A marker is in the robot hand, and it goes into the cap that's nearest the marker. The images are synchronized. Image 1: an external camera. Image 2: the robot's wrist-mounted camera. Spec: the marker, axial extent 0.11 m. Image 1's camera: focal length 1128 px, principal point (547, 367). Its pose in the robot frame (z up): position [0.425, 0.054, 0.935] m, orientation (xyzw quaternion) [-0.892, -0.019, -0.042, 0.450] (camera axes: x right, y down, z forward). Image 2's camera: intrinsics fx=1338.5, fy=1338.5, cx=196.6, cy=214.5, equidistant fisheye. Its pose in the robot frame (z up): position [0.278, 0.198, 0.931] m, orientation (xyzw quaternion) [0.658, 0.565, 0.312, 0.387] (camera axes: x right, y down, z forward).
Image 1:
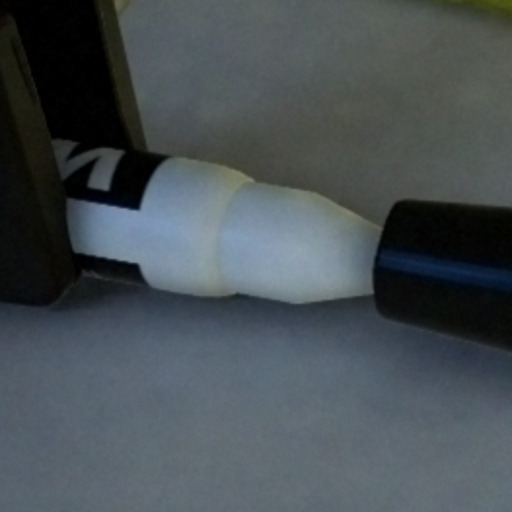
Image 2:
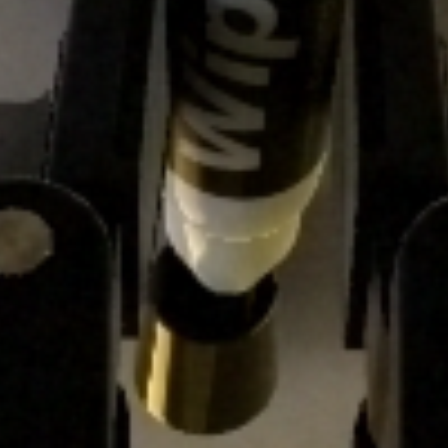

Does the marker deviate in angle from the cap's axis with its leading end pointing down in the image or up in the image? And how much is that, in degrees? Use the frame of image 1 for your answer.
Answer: 0.7° down
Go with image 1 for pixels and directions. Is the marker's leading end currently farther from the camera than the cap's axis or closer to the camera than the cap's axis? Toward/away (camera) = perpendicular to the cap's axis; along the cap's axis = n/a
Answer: farther
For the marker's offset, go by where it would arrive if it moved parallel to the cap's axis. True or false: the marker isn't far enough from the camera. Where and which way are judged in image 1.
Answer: False
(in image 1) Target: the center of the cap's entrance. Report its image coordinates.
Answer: (394, 259)
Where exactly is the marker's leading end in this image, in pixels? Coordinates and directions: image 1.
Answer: (381, 262)
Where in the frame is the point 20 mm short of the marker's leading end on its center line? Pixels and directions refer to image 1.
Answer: (232, 234)
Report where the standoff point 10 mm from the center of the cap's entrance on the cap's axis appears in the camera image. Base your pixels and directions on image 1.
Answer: (318, 246)
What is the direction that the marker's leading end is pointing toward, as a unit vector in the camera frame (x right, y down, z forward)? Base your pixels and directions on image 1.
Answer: [0.98, 0.19, -0.09]
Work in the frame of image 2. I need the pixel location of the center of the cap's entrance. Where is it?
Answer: (212, 285)
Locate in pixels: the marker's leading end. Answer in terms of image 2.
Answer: (228, 262)
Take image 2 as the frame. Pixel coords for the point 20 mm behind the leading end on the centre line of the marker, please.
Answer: (236, 169)
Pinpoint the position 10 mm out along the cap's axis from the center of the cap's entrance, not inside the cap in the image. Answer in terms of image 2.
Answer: (215, 241)
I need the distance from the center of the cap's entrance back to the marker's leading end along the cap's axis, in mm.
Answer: 2.2
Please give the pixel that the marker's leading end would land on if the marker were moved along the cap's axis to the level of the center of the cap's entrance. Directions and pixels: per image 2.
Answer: (227, 271)
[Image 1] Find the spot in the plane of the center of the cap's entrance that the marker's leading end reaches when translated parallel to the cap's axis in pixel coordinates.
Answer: (398, 265)
